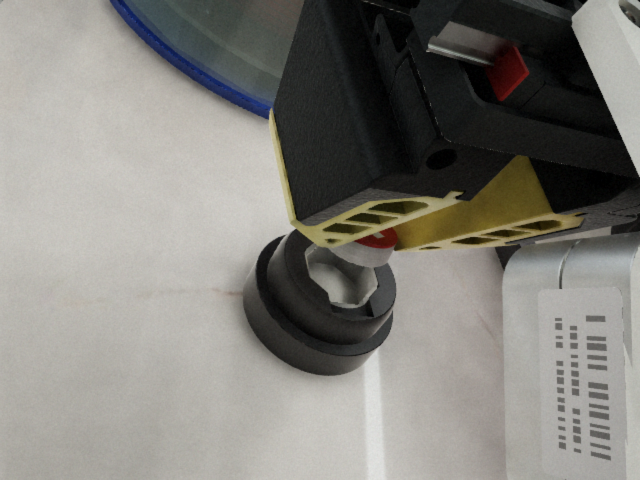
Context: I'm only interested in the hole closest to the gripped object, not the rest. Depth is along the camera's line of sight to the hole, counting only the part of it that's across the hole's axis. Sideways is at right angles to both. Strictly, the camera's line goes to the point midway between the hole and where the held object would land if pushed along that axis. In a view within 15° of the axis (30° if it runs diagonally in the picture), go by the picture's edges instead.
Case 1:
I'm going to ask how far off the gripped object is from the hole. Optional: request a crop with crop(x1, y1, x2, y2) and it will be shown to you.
crop(210, 190, 430, 410)
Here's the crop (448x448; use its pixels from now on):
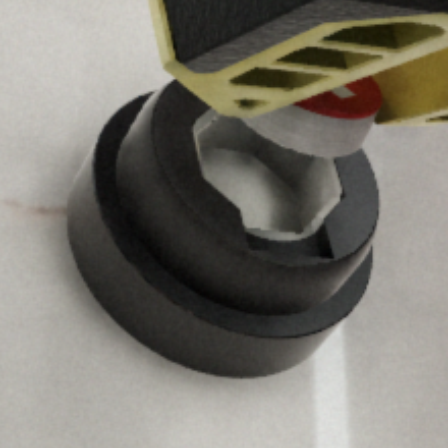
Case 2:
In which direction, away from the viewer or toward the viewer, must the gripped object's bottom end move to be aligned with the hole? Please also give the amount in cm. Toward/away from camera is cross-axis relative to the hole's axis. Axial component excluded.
Away, 0.46 cm
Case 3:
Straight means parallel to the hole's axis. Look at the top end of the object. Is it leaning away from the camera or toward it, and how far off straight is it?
Away from the camera, 12 degrees
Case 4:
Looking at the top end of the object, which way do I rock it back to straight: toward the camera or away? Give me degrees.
Toward the camera, 12°
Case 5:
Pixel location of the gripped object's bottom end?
x=295, y=115
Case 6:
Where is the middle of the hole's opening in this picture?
x=271, y=168
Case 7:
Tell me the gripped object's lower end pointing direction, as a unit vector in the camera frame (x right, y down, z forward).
[-0.33, 0.83, 0.46]
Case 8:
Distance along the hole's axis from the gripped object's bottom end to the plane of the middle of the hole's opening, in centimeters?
1.57 cm
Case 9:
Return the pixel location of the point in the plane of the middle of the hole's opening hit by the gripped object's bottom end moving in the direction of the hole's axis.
x=251, y=178
